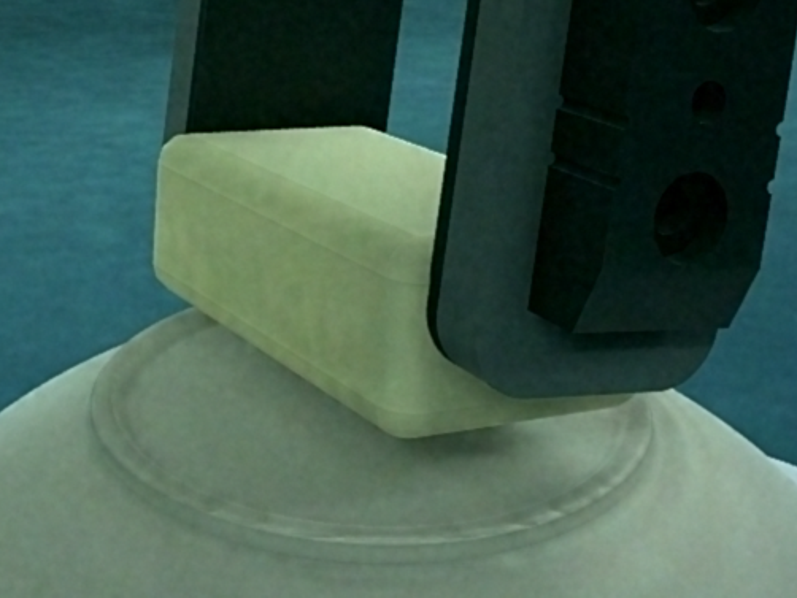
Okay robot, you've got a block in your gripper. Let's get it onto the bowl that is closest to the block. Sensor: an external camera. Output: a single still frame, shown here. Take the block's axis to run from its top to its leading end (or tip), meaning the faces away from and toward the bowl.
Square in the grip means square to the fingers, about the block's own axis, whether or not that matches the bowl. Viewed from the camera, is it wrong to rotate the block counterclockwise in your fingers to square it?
Yes
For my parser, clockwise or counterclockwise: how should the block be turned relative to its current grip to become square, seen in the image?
clockwise
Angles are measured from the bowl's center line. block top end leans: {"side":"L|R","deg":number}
{"side":"R","deg":3}
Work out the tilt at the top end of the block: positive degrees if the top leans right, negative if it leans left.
+3°
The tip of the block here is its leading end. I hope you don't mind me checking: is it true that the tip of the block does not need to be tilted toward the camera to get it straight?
Yes
